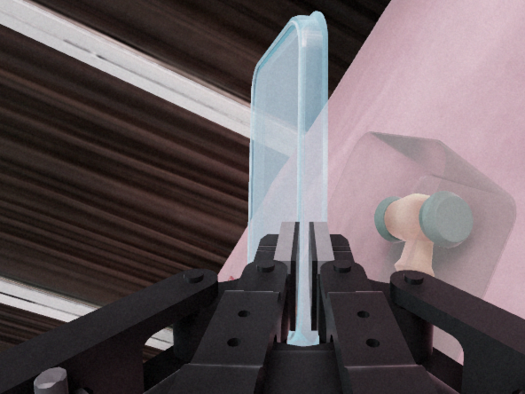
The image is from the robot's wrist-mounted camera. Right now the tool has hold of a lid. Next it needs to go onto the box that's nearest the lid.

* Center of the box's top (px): [348, 251]

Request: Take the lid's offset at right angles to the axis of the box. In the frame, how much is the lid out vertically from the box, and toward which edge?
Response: 24 mm, toward the top edge

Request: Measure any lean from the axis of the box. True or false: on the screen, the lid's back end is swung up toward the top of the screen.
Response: False

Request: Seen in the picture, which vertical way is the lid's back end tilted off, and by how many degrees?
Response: Down, 21.8°

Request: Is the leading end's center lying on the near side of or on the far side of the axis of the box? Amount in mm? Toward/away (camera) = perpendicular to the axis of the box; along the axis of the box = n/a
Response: 6 mm to the far side

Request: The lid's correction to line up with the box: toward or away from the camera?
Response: Toward
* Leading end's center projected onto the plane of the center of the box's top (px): [360, 206]

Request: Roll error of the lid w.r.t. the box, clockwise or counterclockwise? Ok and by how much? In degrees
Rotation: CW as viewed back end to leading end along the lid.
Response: 9.6 degrees counterclockwise

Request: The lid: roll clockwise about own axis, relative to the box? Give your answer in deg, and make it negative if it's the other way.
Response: -9.6

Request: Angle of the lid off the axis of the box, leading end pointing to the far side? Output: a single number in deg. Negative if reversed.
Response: 0.8
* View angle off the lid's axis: 74.6 degrees
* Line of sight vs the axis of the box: 64.1 degrees
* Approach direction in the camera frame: [0.88, 0.40, 0.26]
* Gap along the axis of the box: 44 mm
